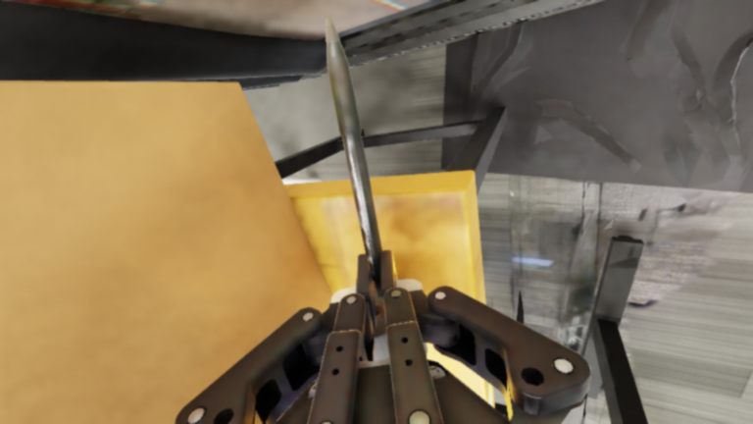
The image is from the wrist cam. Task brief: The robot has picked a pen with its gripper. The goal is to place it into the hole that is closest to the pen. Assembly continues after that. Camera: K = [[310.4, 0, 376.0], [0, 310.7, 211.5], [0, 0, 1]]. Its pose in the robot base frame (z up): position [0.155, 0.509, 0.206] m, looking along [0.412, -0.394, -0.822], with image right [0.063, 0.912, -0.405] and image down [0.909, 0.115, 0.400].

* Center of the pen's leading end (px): [382, 294]
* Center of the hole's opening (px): [373, 311]
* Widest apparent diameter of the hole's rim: 18 px
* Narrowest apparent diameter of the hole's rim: 10 px
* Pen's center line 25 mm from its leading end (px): [375, 257]
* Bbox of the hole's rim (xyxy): [365, 305, 382, 317]
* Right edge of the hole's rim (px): [382, 307]
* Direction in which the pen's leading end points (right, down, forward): [0.17, 0.93, 0.33]
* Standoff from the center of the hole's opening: 11.3 mm
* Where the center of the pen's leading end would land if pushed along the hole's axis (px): [388, 309]
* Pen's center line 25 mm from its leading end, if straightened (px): [368, 257]
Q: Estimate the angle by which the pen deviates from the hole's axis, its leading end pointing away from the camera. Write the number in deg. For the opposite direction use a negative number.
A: 4.0
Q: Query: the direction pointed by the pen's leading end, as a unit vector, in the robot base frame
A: [0.99, 0.13, 0.03]
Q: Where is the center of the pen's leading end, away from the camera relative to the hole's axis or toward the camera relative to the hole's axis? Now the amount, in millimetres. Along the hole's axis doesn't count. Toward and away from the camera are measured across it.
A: Toward, 4.7 mm
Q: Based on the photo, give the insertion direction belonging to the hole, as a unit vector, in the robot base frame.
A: [0.96, 0.29, 0.00]
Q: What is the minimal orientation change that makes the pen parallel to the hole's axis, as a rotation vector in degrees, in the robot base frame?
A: [-1, 2, 9]
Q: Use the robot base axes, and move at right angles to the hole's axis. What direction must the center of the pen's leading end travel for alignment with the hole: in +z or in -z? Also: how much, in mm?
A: +z, 1.3 mm
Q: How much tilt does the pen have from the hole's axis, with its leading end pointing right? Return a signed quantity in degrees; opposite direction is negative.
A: -8.3
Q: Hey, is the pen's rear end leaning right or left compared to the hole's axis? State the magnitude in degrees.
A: Right, 8.3 degrees
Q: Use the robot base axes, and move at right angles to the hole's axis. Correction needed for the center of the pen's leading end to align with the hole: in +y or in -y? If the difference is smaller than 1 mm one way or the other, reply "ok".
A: -y
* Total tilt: 9.2 degrees
